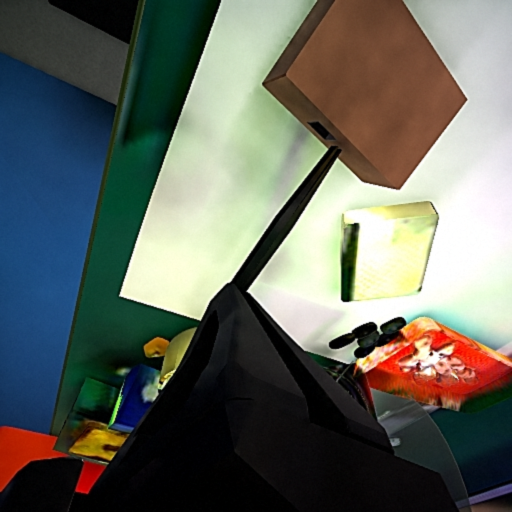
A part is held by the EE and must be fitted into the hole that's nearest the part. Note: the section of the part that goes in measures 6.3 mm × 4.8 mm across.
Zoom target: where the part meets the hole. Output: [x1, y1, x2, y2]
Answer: [280, 90, 410, 220]
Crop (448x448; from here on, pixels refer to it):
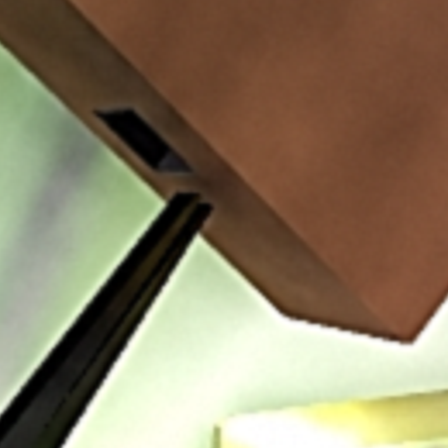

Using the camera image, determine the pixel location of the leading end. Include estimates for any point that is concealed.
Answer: [195, 199]

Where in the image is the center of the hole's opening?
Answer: [144, 142]

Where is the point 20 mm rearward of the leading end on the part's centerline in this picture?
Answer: [95, 340]

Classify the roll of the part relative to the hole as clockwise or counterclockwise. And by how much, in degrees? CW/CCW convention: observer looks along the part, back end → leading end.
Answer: Hard to tell from this view: somewhere between 14° clockwise and 17° counterclockwise. I'd look again from closer, or from another side.

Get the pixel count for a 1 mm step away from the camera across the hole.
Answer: 2.8

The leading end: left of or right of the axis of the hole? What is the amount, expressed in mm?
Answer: Right, 8.8 mm

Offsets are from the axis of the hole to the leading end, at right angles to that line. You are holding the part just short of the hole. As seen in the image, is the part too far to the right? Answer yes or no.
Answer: Yes

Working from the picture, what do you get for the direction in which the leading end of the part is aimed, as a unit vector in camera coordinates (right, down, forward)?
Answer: [0.57, -0.81, -0.12]

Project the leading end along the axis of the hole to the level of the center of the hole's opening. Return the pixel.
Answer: [203, 187]

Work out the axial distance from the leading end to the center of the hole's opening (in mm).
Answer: 1.6 mm

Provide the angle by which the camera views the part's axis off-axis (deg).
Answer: 74°

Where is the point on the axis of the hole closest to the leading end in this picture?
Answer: [136, 153]
